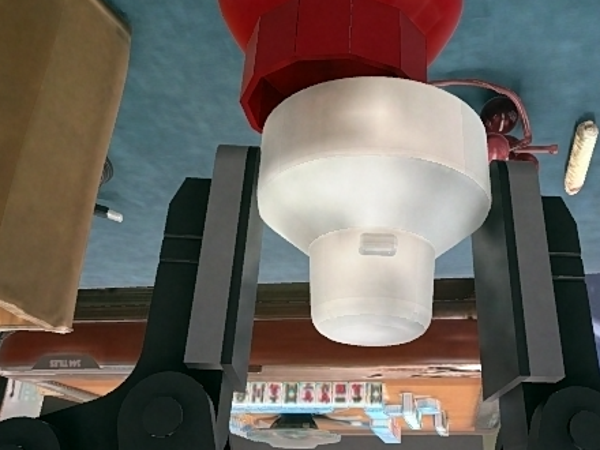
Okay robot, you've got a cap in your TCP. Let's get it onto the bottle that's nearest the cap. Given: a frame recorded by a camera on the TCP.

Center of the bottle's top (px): (335, 112)
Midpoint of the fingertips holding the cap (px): (372, 202)
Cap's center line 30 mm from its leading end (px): (371, 297)
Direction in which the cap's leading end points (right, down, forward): [0.02, -0.88, 0.47]
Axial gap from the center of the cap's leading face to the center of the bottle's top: 5.2 mm
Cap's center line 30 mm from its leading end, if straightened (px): (371, 298)
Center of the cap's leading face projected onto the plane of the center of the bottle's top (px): (374, 119)
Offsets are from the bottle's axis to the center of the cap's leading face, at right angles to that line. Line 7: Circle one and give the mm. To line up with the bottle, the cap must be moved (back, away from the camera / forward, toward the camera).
Forward, toward the camera, 2.1 mm
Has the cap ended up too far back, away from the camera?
Yes
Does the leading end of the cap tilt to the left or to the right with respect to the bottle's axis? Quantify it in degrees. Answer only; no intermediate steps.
0°
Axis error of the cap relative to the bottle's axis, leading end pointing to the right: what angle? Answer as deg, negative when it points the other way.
0
